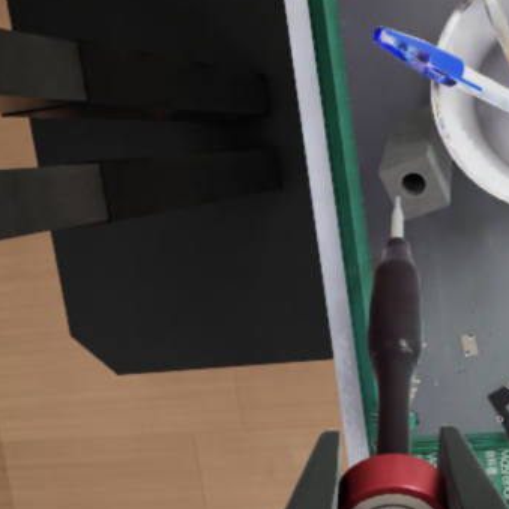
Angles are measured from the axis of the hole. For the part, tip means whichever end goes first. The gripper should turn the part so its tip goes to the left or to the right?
So the tip goes to the right.
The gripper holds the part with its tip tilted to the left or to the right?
The tip is tilted to the left.
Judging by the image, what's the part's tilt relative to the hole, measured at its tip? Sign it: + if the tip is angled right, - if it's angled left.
-5°
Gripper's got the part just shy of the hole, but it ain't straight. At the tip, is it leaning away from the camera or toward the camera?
Away
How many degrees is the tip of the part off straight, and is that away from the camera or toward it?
2°, away from the camera
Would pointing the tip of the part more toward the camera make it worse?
No
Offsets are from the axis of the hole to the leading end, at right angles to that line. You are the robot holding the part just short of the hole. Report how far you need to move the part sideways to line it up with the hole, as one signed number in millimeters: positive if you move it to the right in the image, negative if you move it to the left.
+4 mm
